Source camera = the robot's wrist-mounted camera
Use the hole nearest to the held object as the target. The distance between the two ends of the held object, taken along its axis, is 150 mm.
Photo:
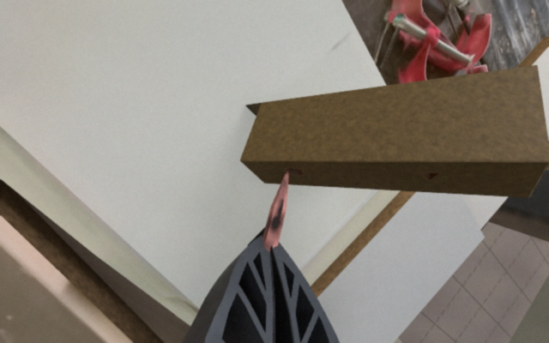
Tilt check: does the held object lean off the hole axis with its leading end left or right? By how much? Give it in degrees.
2° left
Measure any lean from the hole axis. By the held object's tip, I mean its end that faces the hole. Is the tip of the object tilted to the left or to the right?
The tip is tilted to the left.
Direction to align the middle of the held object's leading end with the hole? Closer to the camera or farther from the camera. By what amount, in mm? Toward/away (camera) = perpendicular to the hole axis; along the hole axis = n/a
4 mm farther
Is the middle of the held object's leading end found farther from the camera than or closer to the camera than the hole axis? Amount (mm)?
4 mm closer
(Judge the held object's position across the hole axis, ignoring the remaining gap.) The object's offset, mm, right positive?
-3 mm
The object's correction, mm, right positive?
3 mm
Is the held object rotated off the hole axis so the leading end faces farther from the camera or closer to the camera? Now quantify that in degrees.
1° farther
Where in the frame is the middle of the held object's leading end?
[288, 169]
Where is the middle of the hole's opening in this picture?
[294, 171]
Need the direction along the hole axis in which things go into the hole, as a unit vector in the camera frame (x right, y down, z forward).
[0.27, -0.88, 0.39]
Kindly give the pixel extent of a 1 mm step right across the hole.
2.0
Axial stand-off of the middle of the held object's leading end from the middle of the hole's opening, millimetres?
2 mm
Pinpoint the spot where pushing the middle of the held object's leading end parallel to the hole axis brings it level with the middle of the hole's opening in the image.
[289, 166]
